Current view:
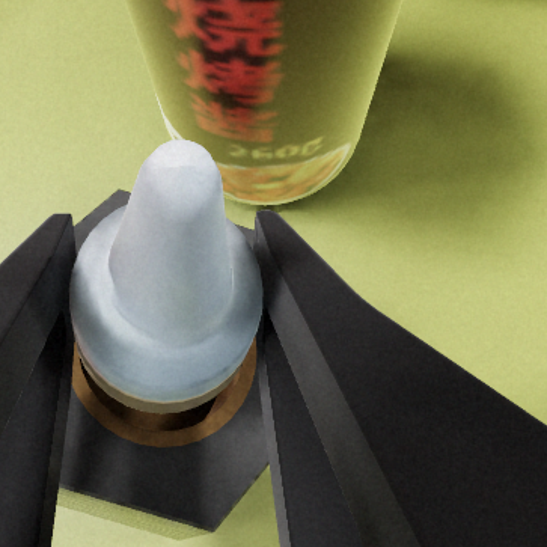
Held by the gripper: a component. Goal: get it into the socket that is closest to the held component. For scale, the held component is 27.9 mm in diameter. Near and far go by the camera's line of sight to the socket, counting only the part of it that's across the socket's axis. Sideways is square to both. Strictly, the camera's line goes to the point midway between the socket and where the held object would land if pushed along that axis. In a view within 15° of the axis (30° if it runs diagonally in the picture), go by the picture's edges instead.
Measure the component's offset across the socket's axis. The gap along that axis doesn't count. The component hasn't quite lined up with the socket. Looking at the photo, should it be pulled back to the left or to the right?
It should be pulled back to the right.
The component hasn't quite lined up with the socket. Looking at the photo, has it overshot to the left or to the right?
It has overshot to the left.
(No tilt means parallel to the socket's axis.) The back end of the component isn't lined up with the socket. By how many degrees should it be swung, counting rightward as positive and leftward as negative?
+5°
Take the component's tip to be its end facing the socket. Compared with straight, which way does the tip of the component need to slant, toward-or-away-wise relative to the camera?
Toward the camera
